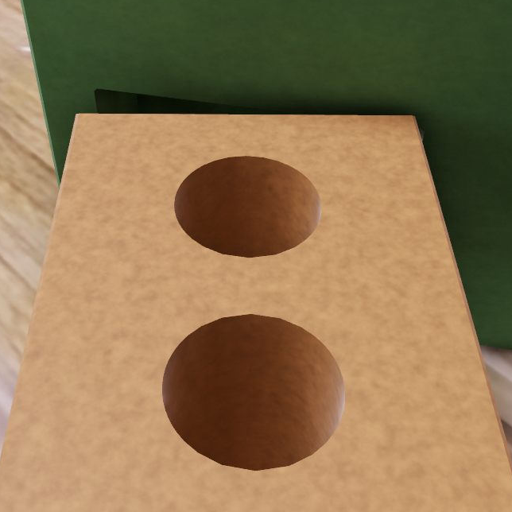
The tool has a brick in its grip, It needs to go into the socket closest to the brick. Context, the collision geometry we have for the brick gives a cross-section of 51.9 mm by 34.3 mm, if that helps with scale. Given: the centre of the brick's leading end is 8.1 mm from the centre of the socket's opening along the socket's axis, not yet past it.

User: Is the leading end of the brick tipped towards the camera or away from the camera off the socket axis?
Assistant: away
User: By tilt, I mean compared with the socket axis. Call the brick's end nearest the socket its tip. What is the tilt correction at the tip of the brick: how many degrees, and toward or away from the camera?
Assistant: 8.1° toward the camera
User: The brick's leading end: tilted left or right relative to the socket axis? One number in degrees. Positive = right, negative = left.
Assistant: -9.5
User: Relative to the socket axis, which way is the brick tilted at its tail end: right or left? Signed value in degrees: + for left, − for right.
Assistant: -9.5
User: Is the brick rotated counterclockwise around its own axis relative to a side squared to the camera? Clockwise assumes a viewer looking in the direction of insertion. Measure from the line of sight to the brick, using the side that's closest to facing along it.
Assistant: no
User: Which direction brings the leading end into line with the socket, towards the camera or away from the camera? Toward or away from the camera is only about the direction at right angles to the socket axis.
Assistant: away
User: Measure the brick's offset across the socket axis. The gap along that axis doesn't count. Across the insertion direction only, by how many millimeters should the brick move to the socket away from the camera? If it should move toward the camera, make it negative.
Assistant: +5.9 mm
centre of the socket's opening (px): (252, 182)
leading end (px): (242, 194)
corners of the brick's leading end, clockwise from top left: (75, 111), (415, 113), (388, 268), (93, 265)
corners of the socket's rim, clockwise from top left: (93, 88), (425, 129), (395, 268), (113, 226)
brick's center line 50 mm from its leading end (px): (249, 481)
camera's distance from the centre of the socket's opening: 15.6 cm
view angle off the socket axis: 49.2°
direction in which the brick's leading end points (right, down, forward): [0.02, -0.60, 0.80]
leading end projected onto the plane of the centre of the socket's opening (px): (250, 159)
